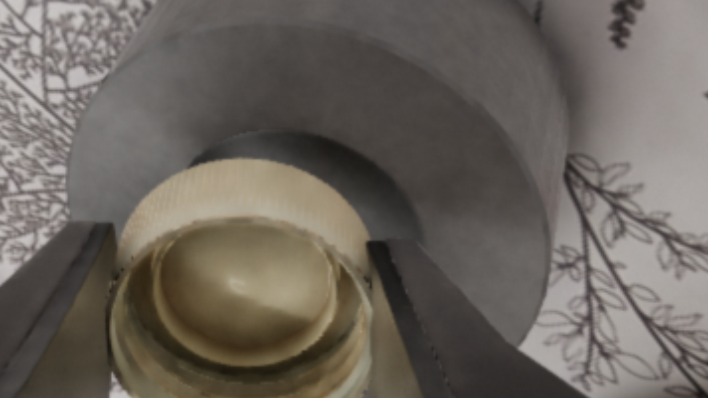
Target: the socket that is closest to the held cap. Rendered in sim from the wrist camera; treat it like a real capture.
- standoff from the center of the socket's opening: 13.7 mm
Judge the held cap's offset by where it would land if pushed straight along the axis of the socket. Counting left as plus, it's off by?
4.1 mm
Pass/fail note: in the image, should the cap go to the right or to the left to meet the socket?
To the right
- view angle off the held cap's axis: 33°
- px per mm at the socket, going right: 8.0
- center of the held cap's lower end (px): (245, 270)
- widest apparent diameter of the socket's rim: 260 px
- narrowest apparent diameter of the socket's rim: 198 px
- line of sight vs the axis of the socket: 40°
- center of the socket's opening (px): (295, 238)
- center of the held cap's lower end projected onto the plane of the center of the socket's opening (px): (274, 202)
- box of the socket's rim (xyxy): [172, 129, 424, 337]
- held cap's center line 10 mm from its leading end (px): (242, 319)
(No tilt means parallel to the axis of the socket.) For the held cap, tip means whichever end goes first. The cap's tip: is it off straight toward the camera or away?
Away, by 11°.
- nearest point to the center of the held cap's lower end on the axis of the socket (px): (268, 307)
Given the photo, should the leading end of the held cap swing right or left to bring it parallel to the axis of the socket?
right
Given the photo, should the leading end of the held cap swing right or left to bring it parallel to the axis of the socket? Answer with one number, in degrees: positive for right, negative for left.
11
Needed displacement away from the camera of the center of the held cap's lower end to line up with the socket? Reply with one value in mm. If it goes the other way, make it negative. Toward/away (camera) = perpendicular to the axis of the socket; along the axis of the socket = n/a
4.1
